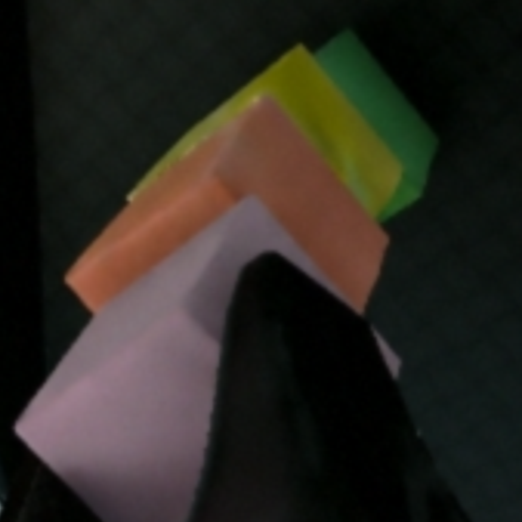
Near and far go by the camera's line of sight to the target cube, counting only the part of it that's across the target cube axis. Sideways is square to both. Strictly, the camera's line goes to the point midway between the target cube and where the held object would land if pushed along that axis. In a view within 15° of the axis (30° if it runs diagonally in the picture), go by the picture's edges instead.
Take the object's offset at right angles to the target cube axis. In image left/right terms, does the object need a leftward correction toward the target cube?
Yes

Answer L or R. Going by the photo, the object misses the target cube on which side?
R
